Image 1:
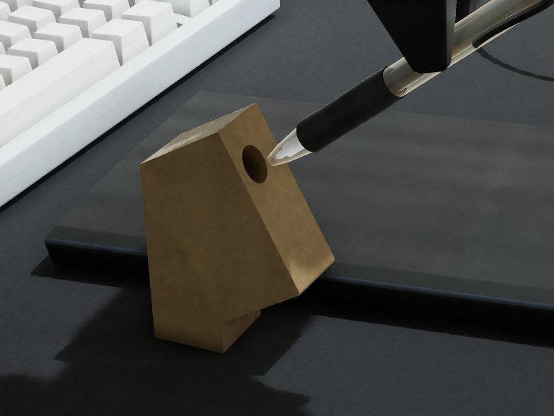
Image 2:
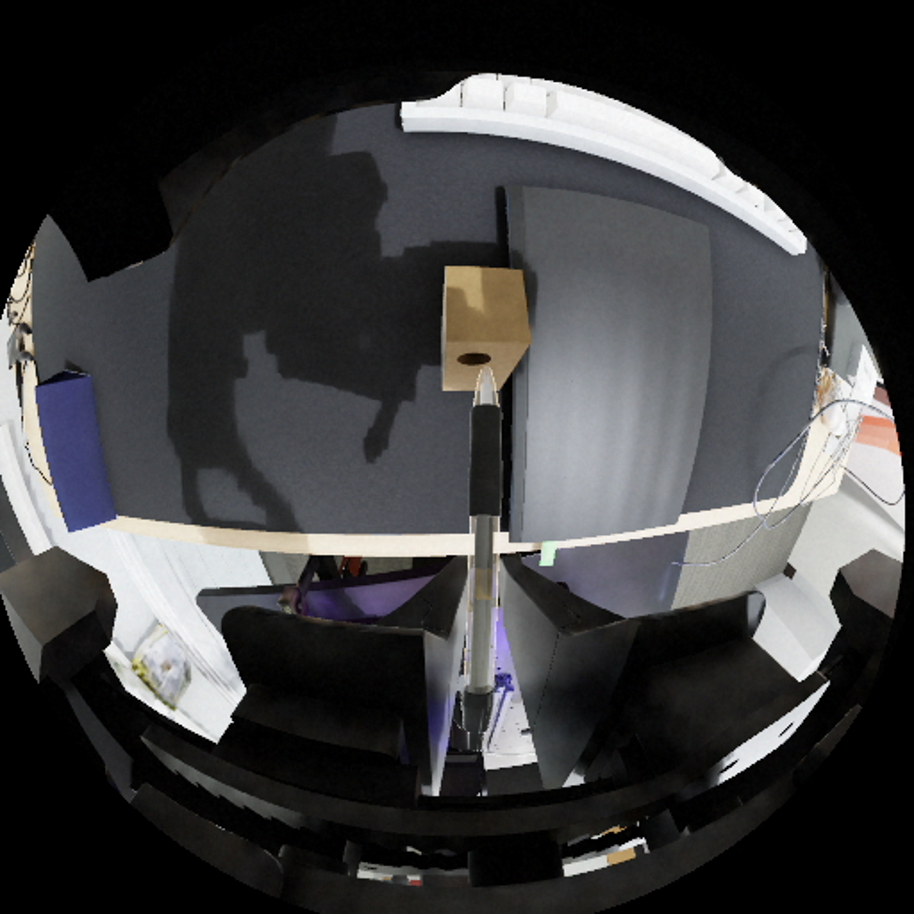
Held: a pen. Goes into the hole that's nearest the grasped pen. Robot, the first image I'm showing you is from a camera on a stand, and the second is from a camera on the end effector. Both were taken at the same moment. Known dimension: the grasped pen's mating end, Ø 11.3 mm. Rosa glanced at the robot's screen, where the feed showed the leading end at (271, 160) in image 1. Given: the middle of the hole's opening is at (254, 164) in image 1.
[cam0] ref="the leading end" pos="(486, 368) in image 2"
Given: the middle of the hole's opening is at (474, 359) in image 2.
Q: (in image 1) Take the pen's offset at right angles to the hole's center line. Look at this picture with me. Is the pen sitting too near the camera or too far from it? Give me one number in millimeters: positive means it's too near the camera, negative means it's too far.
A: -4.9 mm
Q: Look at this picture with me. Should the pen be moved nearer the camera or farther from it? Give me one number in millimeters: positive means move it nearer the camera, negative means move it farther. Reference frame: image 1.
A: +4.9 mm
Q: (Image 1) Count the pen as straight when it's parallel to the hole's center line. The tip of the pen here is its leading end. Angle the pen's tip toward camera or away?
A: toward
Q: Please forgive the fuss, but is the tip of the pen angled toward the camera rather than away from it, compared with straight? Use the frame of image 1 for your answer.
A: No
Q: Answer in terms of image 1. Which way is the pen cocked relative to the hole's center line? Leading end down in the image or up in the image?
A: Down
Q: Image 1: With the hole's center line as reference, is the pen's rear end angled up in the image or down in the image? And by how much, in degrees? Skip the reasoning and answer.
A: Up, 9 degrees
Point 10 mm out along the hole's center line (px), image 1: (279, 154)
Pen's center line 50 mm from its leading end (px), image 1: (382, 89)
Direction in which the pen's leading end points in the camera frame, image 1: [-0.68, 0.42, 0.60]
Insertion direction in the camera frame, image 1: [-0.79, 0.30, 0.53]
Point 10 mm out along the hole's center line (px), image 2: (475, 384)
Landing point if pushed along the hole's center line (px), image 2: (485, 361)
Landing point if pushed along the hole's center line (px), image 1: (263, 163)
